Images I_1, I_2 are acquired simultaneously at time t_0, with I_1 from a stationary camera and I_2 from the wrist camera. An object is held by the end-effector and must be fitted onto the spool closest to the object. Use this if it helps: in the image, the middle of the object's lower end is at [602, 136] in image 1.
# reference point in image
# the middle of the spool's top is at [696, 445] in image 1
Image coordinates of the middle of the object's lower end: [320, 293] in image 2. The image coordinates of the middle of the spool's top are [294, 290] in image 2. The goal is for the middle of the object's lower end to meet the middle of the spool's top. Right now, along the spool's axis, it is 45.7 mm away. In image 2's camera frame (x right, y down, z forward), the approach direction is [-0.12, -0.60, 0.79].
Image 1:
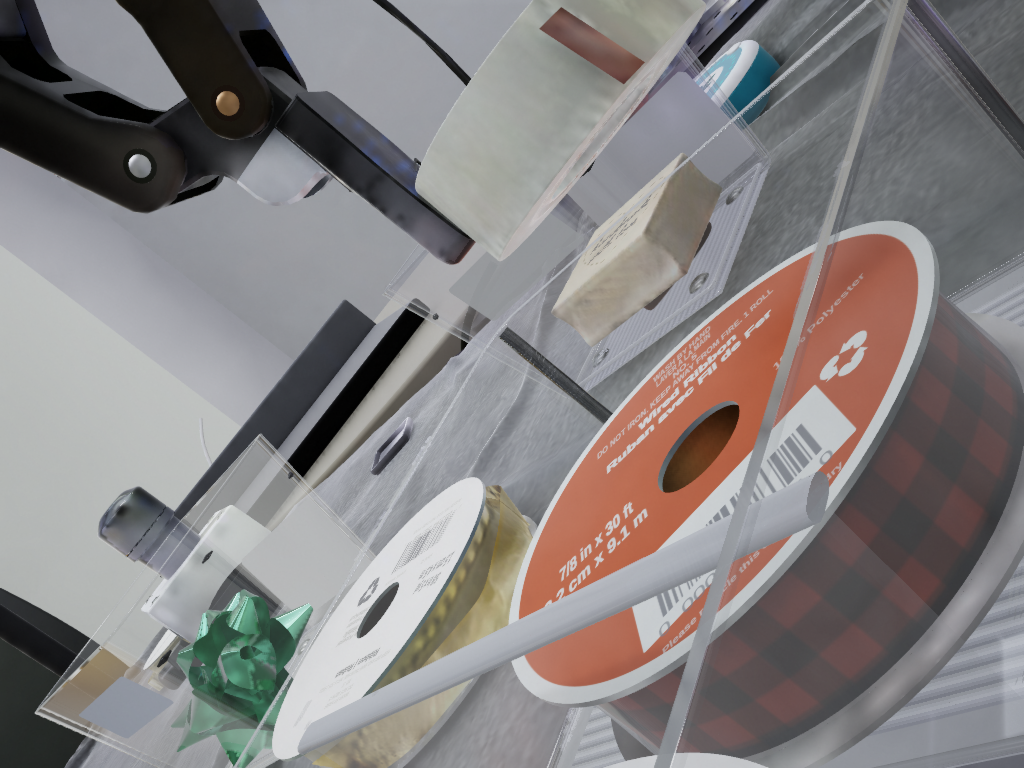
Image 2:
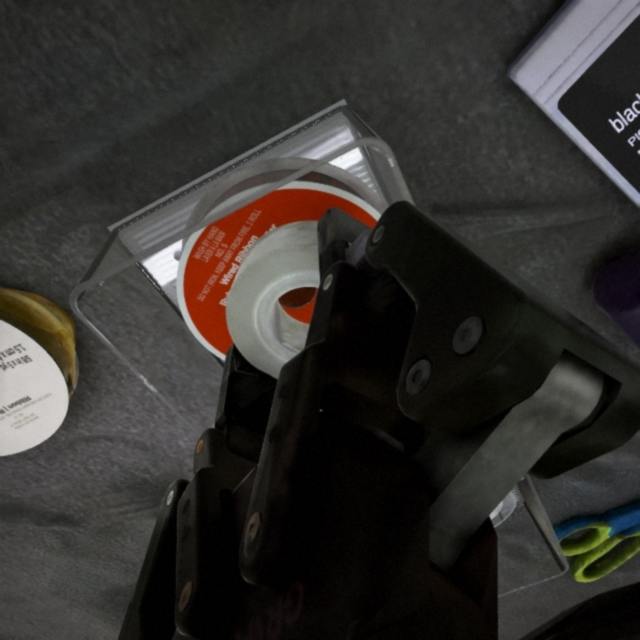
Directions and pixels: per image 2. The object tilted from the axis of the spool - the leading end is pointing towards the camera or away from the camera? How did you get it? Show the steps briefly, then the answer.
If it were straight, the object would be seen about 35° from end-on
It's seen about 31° from end-on
Its rear end leans 35 - 31 = 4° towards the camera, so its leading end points away from the camera
Answer: Away

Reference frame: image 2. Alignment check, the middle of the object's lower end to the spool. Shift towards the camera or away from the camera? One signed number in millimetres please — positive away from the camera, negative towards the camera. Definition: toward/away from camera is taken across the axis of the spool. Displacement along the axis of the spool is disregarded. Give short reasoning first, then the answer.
Image 2: leading end at [320, 293], spool at [294, 290]
Image 1: leading end at [602, 136], spool at [696, 445]
Let g be the gap along the axis, d the offset away from image 2's camera, and s the offset to the right in image 2
s ≈ 9.5 mm
In image 2 it looks 2.3 mm out along the axis: 0.56 g + 0.83 d - 0.03 s = 2.3
In image 1 it looks 44.1 mm out along the axis: 0.93 g - 0.16 d - 0.32 s = 44.1
Solving: g = 45.9 mm, d = -27.9 mm
Answer: +27.9

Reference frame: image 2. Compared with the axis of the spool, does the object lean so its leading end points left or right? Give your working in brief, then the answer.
Leading end at [320, 293]
10 mm back along its center line: [318, 309]
If it were straight, that would be at [323, 311]
The difference has a component of 5.0 px left
At about 3.07 px/mm, that's 5.0 / 3.07 = 1.6 mm
Its rear end leans asin(1.6 / 10) = 9° that way, so its leading end points right
Answer: Right

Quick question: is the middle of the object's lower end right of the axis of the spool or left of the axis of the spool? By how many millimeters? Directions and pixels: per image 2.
Right, 9.5 mm

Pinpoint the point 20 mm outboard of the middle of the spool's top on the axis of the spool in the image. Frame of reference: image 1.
[609, 372]

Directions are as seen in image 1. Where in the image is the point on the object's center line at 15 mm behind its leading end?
[532, 77]

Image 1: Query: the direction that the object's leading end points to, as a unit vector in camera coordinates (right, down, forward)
[0.77, 0.64, 0.02]

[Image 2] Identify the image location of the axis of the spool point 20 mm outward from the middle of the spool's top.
[298, 318]

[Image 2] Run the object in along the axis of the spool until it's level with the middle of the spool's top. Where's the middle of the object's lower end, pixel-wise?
[307, 230]

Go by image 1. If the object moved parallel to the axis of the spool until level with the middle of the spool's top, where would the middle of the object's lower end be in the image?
[799, 311]

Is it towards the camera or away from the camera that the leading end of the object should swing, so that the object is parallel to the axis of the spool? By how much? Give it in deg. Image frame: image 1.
Away, 10°
